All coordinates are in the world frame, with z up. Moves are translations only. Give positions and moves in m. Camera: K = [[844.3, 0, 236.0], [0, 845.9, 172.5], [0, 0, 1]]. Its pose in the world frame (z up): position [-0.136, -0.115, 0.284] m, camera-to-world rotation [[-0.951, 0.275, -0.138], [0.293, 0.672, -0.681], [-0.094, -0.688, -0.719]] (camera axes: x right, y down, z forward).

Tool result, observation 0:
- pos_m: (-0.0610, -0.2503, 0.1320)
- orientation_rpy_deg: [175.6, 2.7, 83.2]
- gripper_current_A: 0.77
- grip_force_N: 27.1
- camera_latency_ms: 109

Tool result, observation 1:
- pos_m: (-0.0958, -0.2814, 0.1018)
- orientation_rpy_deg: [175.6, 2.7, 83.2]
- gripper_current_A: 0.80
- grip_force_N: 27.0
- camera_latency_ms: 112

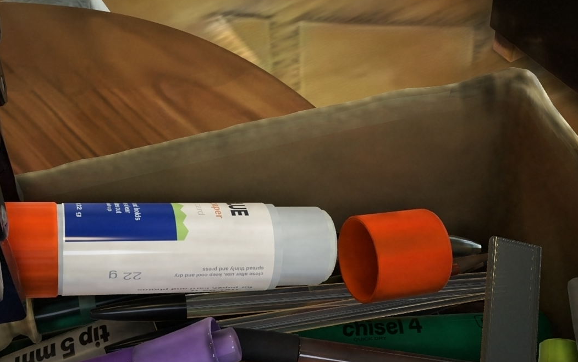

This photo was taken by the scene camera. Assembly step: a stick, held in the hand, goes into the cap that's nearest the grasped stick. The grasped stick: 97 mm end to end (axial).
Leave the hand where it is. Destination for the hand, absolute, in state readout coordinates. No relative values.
(-0.0958, -0.2814, 0.1018)
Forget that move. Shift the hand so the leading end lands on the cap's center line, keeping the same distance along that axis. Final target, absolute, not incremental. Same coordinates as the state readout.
(-0.0951, -0.2763, 0.0995)
